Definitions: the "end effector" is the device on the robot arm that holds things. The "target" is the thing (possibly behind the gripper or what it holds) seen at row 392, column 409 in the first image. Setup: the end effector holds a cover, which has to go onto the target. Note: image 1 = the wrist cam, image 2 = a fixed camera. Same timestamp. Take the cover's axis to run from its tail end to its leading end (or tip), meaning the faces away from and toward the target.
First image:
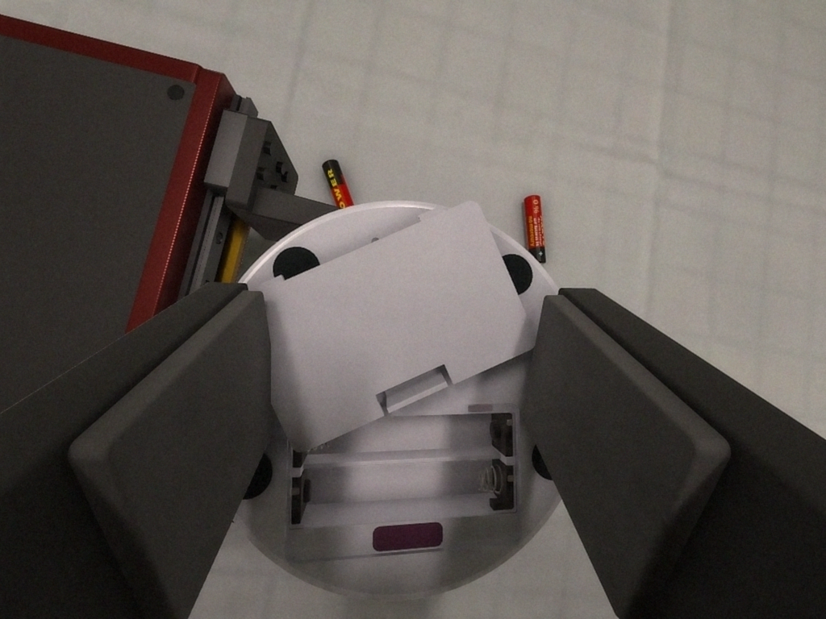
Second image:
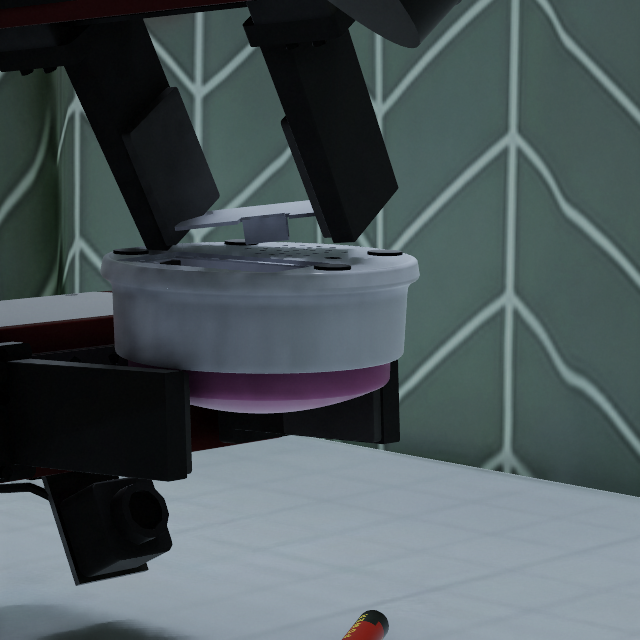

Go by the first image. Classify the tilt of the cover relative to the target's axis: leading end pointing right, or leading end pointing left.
Right
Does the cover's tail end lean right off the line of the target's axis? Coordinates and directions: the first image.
No
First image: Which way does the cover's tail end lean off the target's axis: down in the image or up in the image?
Down
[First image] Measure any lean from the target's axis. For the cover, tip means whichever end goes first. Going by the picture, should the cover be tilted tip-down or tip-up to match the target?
tip-down
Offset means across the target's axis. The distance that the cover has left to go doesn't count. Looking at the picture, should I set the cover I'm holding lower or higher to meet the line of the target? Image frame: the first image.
lower
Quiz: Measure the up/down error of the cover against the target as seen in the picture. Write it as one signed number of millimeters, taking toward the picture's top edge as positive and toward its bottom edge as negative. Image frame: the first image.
+4 mm
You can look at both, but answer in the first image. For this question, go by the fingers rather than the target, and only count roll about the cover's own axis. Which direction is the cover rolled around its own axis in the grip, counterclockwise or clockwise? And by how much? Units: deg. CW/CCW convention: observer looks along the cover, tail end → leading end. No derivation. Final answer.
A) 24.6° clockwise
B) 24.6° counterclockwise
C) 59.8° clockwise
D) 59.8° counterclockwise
B
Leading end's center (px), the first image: [411, 377]
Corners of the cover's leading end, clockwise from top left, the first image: [382, 383], [435, 360], [439, 371], [386, 394]
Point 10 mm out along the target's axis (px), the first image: [417, 401]
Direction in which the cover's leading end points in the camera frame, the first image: [-0.05, -0.03, 1.00]
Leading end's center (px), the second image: [267, 242]
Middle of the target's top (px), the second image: [260, 256]
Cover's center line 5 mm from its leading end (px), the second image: [265, 224]
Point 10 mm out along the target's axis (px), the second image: [261, 219]
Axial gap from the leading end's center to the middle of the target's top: 4 mm
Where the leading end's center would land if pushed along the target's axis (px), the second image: [267, 255]
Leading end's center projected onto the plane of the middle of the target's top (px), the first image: [408, 375]
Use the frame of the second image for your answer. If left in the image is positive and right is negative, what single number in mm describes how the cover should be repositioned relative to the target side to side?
+2 mm
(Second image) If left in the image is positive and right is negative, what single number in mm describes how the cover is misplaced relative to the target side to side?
-2 mm
